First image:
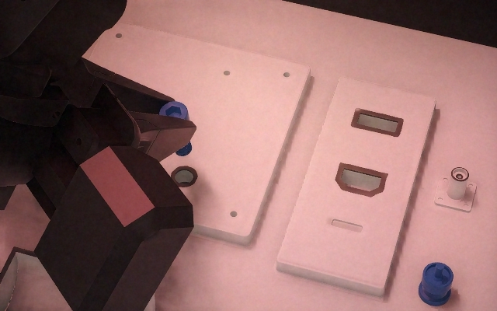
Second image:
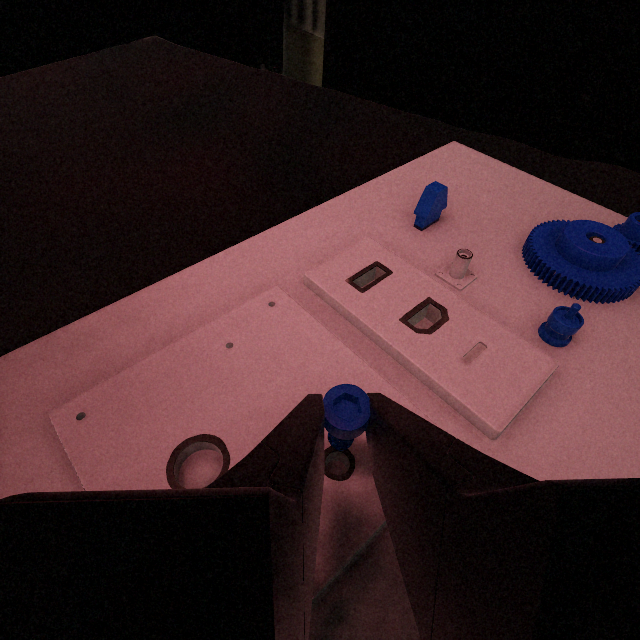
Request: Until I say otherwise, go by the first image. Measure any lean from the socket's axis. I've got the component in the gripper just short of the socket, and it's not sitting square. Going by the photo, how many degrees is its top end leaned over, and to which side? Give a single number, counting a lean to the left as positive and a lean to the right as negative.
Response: 7.7°

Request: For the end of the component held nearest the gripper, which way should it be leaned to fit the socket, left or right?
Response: right

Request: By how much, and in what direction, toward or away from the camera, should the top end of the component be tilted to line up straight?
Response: 2.9° away from the camera

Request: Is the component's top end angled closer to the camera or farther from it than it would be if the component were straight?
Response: It's angled closer to the camera.

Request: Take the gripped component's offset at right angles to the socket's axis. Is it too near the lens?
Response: No

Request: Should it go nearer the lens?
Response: Yes
